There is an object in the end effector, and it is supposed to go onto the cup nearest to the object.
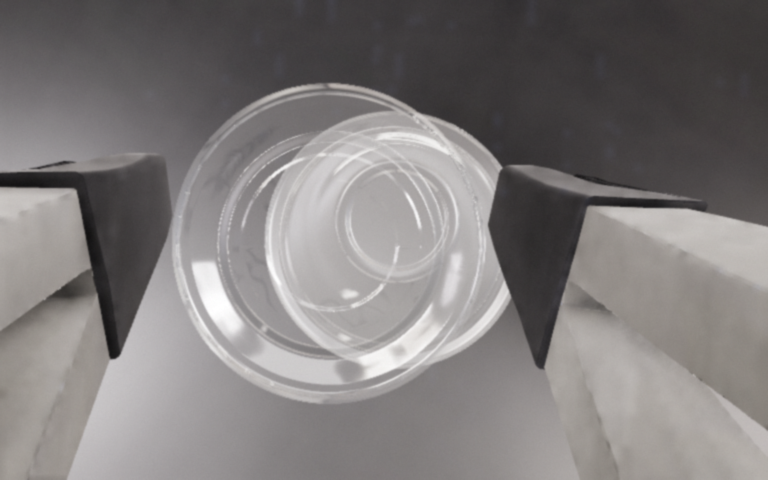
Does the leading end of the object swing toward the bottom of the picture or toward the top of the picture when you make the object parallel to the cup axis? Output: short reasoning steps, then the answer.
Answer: Leading end at (331, 243)
10 mm back along its center line: (331, 244)
If it were straight, that would be at (323, 253)
The difference has a component of 9.7 px toward the top of the picture
At about 7.19 px/mm, that's 9.7 / 7.19 = 1.3 mm
Its back end leans asin(1.3 / 10) = 7° that way, so its leading end points toward the bottom of the picture
=> up
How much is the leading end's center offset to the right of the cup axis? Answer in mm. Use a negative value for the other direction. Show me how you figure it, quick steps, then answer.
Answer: Leading end at (331, 243), cup at (393, 243)
Gap along the axis ≈ 12.2 mm
Pushed straight on, it lands at (338, 233)
Its miss has a component of 54.9 px to the left
Scale that way ≈ 5.96 px/mm
Offset = 54.9 / 5.96 = 9.2 mm
=> -9.2
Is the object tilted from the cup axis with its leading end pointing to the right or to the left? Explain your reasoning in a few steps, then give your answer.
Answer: Leading end at (331, 243)
10 mm back along its center line: (331, 244)
If it were straight, that would be at (323, 253)
The difference has a component of 8.2 px to the right
At about 7.24 px/mm, that's 8.2 / 7.24 = 1.1 mm
Its back end leans asin(1.1 / 10) = 6° that way, so its leading end points to the left
=> left
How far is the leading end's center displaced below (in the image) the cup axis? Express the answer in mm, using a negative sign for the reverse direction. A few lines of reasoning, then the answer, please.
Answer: Leading end at (331, 243), cup at (393, 243)
Gap along the axis ≈ 12.2 mm
Pushed straight on, it lands at (338, 233)
Its miss has a component of 10.4 px toward the top of the picture
Scale that way ≈ 5.91 px/mm
Offset = 10.4 / 5.91 = 1.8 mm
=> -1.8
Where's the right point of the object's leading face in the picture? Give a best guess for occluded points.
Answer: (488, 244)
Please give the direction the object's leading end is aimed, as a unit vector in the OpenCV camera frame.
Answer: [-0.08, 0.00, 1.00]
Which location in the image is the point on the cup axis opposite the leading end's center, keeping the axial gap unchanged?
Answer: (392, 255)
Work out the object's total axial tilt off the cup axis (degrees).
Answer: 10
